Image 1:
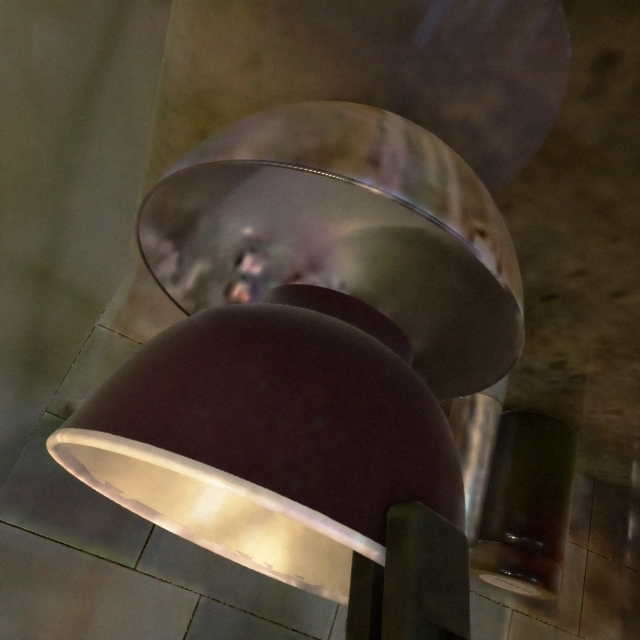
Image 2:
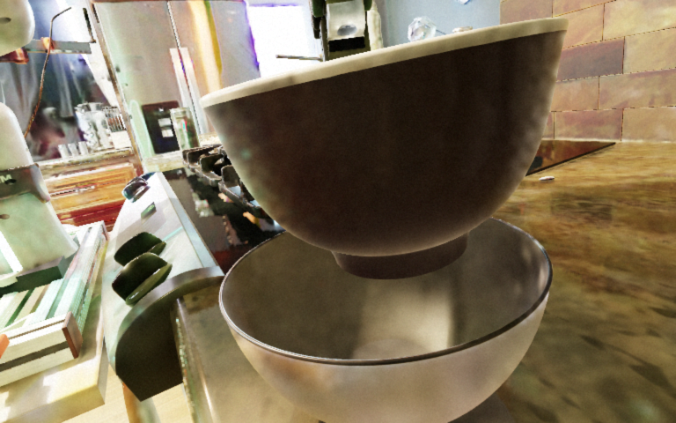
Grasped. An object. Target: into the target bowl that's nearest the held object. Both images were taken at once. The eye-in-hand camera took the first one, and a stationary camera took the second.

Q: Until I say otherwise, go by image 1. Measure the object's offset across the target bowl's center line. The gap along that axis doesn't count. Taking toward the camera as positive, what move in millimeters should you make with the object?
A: 6.8 mm
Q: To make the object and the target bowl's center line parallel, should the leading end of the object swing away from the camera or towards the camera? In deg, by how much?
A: towards, 1°
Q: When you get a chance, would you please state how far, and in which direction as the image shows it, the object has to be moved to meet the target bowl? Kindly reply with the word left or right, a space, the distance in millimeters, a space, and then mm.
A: left 7.1 mm
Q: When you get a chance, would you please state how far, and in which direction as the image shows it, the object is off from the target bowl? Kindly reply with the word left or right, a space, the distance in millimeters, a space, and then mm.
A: right 7.1 mm
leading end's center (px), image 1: (334, 335)
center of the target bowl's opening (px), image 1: (319, 310)
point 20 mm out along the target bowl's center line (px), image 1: (298, 366)
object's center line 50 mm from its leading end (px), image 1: (272, 481)
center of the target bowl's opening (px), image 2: (375, 255)
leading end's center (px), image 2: (399, 245)
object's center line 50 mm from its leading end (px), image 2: (379, 117)
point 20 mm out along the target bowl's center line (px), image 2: (369, 207)
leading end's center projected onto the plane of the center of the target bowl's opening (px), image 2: (399, 252)
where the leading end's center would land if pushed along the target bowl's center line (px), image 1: (337, 327)
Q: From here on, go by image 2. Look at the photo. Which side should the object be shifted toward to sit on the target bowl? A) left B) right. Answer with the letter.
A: A
